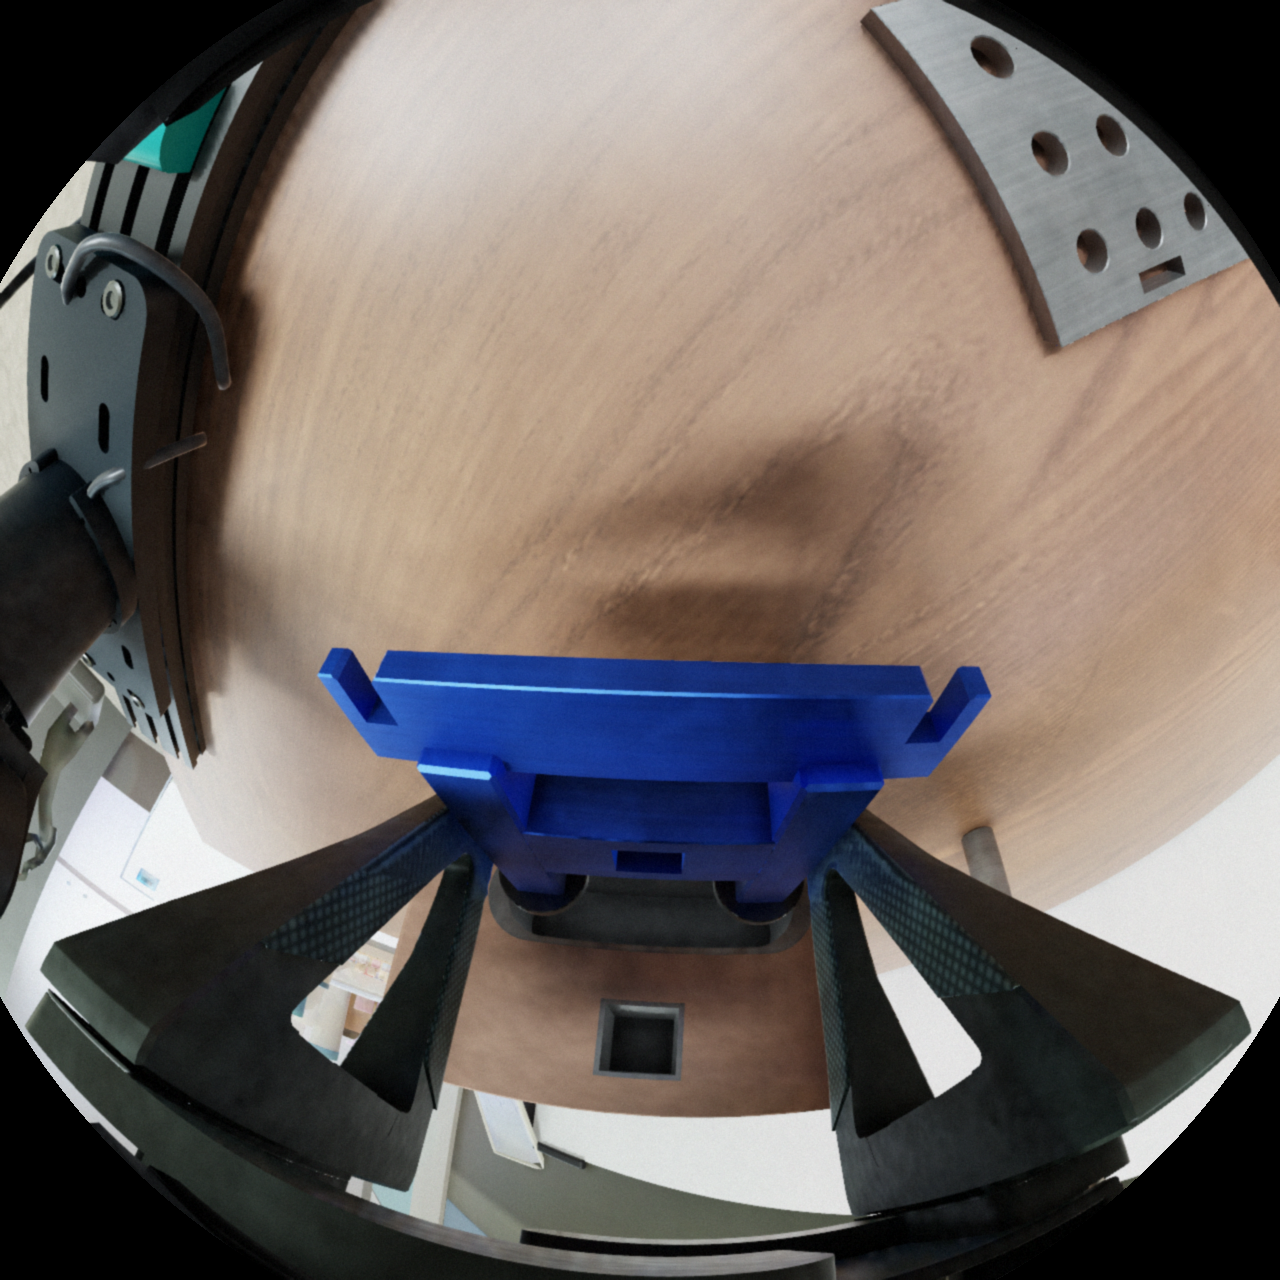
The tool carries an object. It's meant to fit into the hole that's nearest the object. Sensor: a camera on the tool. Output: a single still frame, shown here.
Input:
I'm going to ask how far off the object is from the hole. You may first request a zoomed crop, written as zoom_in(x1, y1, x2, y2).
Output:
zoom_in(390, 530, 1010, 1150)
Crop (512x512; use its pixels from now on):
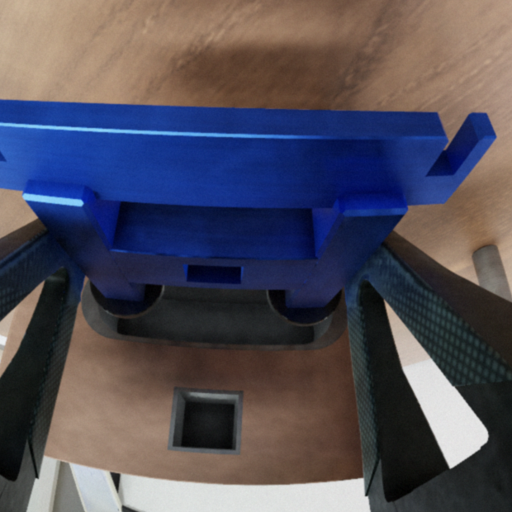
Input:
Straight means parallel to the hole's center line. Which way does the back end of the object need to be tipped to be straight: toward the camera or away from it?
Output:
The back end needs to be tipped away from the camera.
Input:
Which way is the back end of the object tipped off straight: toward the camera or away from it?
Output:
The back end is tipped toward the camera.
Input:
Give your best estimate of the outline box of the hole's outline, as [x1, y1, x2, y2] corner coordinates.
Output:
[98, 267, 332, 344]
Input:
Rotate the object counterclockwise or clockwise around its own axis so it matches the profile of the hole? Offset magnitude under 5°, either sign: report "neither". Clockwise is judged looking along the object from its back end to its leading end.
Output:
neither
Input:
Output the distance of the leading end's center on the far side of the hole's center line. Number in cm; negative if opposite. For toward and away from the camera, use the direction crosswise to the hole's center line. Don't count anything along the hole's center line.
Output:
+0.06
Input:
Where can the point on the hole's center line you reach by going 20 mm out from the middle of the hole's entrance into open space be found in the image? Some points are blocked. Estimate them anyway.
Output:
[214, 284]
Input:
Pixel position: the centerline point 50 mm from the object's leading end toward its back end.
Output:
[214, 219]
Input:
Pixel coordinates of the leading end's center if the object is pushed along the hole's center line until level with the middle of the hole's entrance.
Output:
[215, 305]
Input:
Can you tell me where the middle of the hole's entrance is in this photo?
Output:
[214, 306]
